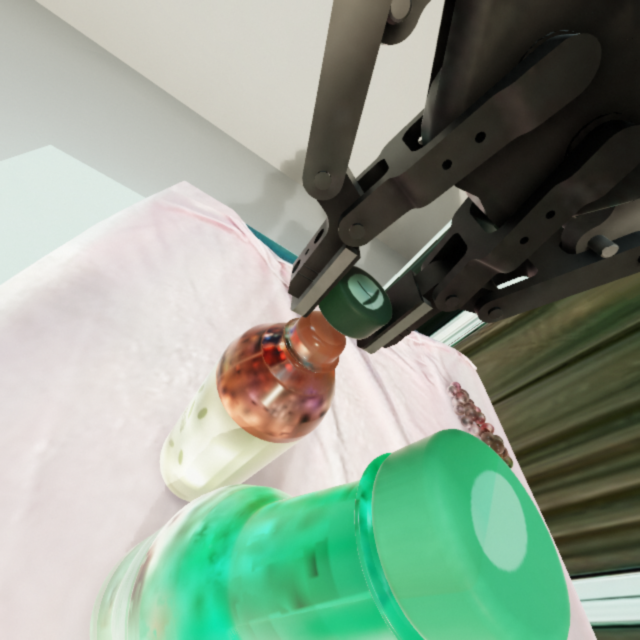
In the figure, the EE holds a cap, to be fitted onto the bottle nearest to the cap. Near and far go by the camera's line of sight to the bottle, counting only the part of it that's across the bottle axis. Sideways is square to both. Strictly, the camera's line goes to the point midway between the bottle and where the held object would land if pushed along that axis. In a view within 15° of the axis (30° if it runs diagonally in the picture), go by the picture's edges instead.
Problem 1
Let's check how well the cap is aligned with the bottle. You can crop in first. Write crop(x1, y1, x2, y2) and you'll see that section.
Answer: crop(280, 250, 390, 360)
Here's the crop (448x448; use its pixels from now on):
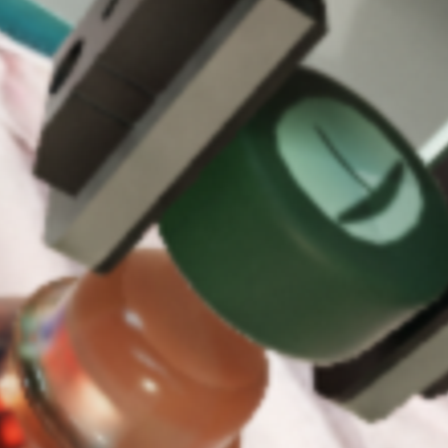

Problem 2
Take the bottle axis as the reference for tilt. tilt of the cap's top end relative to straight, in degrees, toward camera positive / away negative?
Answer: +5°

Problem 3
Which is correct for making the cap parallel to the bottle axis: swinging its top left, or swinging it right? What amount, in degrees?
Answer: 4 degrees left

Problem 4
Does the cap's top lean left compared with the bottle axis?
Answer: no

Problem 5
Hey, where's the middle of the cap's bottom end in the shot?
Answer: x=256, y=248

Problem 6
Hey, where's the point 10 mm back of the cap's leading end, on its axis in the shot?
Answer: x=315, y=196

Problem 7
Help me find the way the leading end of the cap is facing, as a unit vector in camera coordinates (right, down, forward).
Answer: [-0.57, 0.52, 0.64]

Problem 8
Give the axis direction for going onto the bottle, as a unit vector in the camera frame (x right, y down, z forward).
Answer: [-0.56, 0.61, 0.56]

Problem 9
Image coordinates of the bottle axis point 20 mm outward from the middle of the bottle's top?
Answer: x=309, y=199

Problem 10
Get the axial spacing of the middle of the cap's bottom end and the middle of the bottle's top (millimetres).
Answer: 11.4

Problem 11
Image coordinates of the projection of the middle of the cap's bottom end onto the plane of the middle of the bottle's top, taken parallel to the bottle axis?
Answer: x=196, y=310
